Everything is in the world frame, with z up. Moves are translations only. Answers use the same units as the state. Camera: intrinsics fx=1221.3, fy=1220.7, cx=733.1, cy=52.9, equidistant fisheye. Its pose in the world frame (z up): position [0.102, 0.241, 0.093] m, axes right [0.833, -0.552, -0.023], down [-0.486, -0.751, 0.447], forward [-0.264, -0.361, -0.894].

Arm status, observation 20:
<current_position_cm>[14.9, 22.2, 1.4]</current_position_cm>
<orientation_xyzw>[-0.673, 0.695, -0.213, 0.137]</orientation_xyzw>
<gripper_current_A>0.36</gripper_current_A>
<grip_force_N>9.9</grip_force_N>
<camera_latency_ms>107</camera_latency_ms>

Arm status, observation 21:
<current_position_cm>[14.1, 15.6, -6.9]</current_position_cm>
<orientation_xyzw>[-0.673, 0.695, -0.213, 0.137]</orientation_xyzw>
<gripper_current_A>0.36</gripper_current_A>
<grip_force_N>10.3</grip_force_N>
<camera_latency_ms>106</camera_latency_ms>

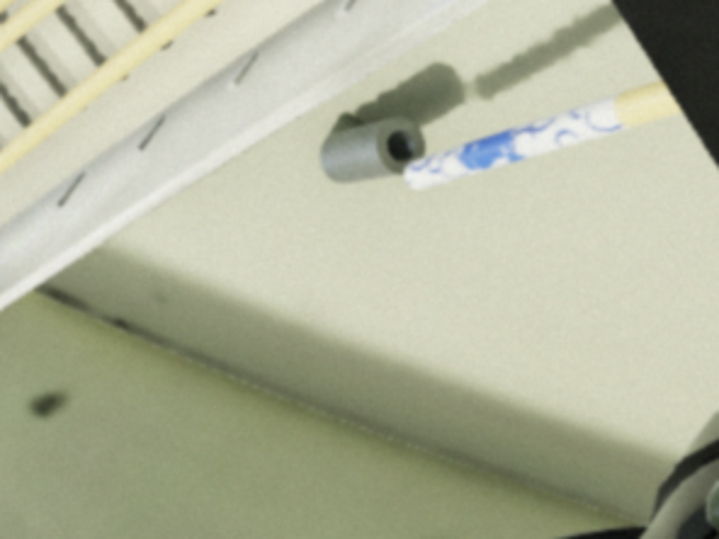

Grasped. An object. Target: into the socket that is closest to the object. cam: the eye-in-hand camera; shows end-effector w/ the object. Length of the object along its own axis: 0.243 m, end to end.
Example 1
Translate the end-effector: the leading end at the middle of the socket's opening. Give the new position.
[13.8, 16.2, -7.7]
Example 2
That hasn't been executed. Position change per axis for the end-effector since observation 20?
[-0.8, -6.6, -8.3]
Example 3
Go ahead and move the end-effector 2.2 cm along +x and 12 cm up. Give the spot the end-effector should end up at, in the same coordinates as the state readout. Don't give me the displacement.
[16.3, 15.6, 5.1]
